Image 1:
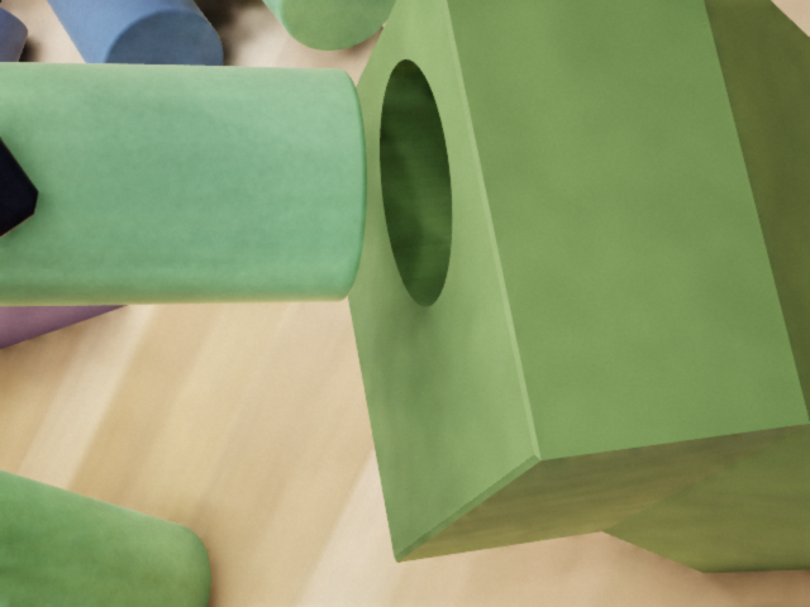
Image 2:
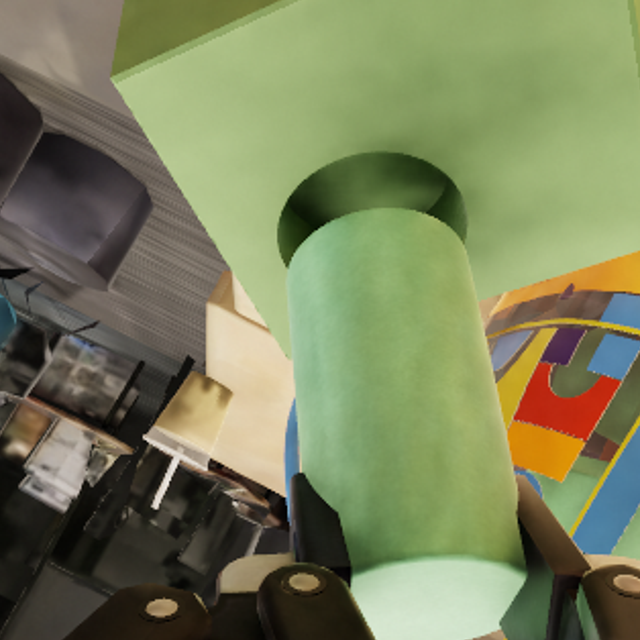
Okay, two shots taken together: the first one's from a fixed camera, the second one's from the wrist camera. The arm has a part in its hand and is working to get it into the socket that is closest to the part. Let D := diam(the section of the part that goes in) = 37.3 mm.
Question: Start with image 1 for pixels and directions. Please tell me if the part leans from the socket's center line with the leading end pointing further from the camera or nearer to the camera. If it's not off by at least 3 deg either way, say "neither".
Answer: neither
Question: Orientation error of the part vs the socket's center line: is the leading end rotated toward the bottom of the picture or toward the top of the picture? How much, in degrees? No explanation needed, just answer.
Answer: Down, 5.5 deg
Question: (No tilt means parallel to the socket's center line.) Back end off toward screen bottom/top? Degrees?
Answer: Toward screen top, 5.5°
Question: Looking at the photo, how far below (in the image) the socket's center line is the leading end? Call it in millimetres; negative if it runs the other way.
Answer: -0.7
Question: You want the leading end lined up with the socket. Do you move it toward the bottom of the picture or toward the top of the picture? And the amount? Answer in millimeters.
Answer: Down, 0.7 mm
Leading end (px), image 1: [343, 185]
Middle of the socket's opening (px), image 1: [413, 184]
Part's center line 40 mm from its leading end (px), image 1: [89, 183]
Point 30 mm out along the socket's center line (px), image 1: [231, 200]
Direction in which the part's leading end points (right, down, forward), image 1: [0.97, -0.01, 0.25]
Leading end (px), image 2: [376, 274]
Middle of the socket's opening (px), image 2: [371, 234]
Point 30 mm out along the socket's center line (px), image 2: [382, 335]
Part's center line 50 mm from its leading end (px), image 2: [403, 485]
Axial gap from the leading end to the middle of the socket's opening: 11.7 mm
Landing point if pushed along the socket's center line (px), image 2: [372, 237]
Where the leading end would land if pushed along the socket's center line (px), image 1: [413, 179]
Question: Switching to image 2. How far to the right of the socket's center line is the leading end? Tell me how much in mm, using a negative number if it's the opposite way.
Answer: 0.0
